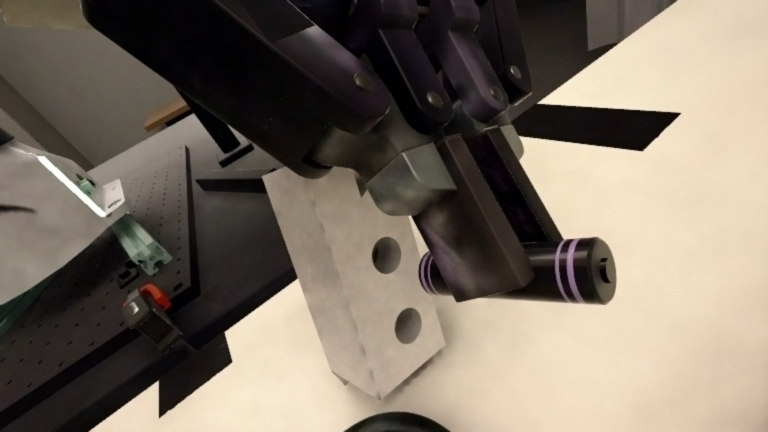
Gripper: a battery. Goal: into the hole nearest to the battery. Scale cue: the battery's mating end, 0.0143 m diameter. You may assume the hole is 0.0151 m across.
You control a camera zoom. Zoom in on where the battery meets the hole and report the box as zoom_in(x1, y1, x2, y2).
zoom_in(300, 80, 630, 410)
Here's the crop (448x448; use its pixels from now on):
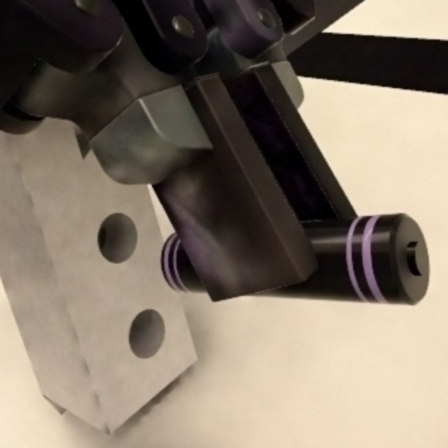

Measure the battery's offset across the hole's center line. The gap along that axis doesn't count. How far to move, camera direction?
7.1 mm away from the camera.

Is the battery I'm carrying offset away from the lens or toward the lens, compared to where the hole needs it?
It's offset toward the lens.

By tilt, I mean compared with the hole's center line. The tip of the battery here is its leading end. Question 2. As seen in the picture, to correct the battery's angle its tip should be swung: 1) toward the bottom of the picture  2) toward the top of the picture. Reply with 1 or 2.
2

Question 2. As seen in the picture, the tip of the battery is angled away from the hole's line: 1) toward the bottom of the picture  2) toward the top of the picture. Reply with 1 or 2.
1

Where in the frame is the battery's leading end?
[180, 261]

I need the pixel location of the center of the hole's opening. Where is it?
[118, 238]

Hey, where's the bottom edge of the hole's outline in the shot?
[115, 263]

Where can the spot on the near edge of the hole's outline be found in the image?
[97, 235]

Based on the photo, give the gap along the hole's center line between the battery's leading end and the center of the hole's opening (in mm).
33.4 mm

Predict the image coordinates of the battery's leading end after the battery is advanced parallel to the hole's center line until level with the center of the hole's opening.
[97, 251]

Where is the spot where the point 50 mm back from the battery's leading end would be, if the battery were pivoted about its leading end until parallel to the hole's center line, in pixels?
[419, 289]

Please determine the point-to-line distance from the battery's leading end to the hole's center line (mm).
8.5 mm
